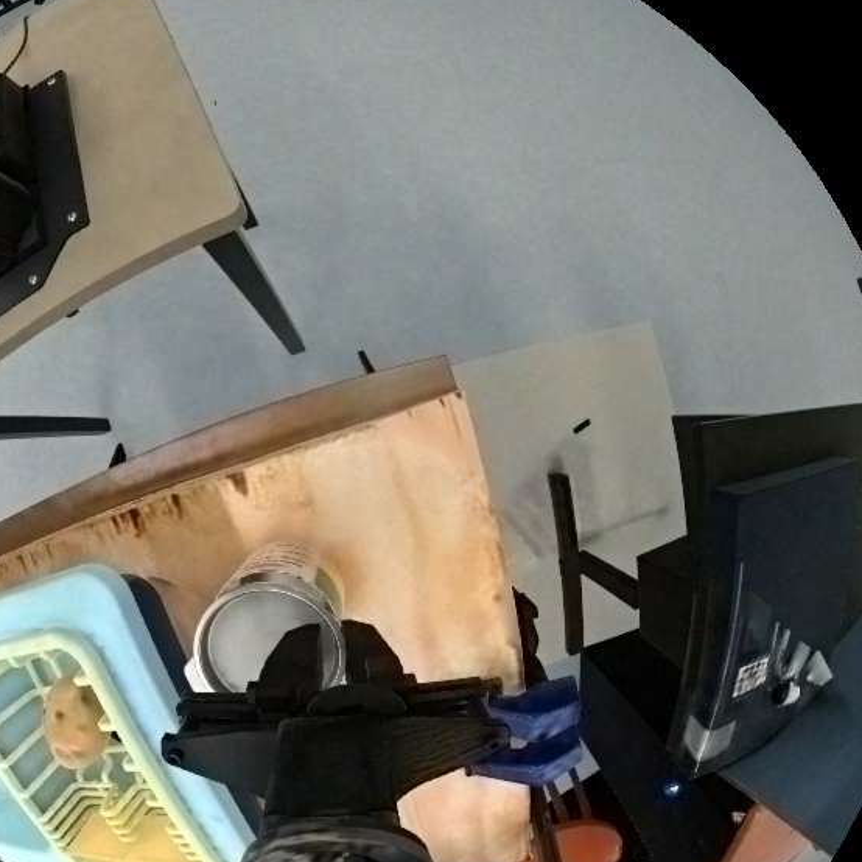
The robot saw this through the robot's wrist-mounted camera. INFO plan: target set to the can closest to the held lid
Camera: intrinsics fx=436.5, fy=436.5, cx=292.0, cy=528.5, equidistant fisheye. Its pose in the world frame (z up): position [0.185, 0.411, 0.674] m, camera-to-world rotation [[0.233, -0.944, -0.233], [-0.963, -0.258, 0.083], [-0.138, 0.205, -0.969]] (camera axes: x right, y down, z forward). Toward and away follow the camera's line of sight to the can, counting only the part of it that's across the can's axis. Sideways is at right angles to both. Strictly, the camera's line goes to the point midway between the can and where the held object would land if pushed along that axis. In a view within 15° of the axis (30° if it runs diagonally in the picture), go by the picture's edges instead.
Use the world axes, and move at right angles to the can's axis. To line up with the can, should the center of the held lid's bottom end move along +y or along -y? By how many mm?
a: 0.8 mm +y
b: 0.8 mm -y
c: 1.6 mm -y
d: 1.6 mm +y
d
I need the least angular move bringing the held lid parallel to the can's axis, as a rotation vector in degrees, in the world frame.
[-2, -6, 0]
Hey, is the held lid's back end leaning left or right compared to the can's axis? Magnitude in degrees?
right, 1°
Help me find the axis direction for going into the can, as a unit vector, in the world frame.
[0.00, 0.00, -1.00]
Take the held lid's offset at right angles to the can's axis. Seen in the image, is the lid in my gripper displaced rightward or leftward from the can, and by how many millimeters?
Rightward, 1.8 mm
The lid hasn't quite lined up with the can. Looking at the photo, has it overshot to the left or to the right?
It has overshot to the right.
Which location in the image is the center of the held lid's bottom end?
[270, 649]
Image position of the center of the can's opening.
[272, 633]
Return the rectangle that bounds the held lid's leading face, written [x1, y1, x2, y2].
[207, 587, 336, 705]
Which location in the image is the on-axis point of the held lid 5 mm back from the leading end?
[269, 654]
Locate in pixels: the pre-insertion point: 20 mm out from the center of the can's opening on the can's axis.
[263, 655]
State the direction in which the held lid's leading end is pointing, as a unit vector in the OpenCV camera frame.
[0.08, -0.12, 0.99]
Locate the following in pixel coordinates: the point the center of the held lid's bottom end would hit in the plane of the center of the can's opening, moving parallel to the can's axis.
[275, 637]
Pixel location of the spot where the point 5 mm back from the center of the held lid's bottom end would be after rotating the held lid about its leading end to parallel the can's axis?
[268, 655]
